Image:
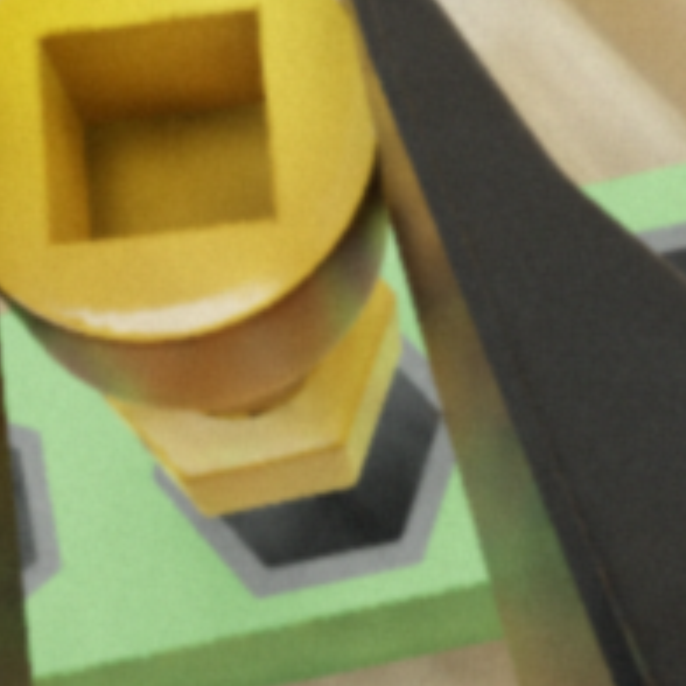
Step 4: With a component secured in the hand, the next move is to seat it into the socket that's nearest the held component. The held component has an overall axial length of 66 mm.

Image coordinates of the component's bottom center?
(256, 378)
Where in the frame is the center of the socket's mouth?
(311, 442)
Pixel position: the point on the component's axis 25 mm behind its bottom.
(227, 306)
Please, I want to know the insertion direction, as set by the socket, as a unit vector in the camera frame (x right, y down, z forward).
[0.09, 0.29, 0.95]
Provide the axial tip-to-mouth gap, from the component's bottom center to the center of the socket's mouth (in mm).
35.5
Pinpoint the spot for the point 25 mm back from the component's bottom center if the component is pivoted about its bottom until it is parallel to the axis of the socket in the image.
(223, 295)
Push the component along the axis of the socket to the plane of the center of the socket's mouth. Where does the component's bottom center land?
(291, 466)
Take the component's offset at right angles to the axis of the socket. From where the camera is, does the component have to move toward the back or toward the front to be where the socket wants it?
back
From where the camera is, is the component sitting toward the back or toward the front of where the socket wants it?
front
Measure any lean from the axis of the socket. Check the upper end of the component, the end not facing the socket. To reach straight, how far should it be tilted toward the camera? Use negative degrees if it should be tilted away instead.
-2°
